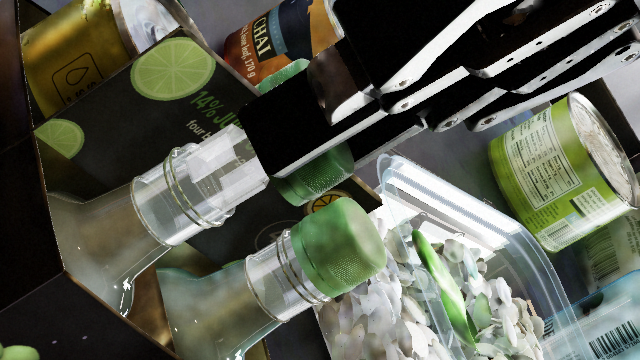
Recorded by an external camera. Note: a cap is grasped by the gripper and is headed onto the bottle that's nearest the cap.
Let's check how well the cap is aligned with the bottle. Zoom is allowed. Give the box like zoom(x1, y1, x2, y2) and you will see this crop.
zoom(190, 110, 390, 310)
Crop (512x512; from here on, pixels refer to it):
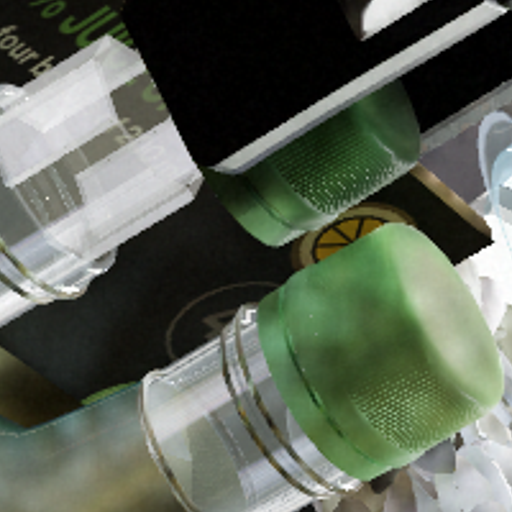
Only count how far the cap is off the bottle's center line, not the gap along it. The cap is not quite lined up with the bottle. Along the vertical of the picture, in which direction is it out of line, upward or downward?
Downward
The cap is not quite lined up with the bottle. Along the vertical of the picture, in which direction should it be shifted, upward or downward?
Upward
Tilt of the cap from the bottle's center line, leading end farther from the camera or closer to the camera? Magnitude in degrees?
Closer, 4 deg
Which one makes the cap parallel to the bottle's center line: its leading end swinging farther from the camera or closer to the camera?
Farther
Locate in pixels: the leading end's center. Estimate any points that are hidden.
(222, 148)
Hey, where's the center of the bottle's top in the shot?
(150, 116)
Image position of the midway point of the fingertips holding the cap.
(219, 114)
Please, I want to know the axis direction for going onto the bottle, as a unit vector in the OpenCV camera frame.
[-0.81, 0.49, 0.33]
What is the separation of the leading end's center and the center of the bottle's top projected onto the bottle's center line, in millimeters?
5.3 mm
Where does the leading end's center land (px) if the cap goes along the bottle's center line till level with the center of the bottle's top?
(183, 172)
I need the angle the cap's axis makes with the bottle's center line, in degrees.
4 deg
